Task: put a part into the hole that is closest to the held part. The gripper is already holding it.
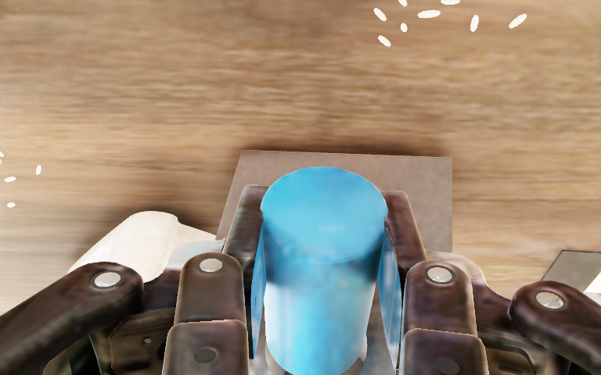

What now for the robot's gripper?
Tilt the part's rear end 9° to the left and 3° toward the viewer, pivoting on its leading end. Move the part 0.6 mm to the left and 1.7 mm toward the viewer. Then guide it straight in.
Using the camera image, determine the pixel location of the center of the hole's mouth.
(315, 344)
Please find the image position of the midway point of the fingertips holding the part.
(322, 222)
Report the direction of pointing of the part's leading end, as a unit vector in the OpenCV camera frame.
[-0.02, 0.69, 0.73]
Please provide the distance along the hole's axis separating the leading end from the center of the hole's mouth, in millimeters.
3.6
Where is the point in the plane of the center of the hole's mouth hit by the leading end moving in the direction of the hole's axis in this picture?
(316, 339)
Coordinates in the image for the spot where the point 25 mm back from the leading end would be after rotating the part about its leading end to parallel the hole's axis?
(305, 295)
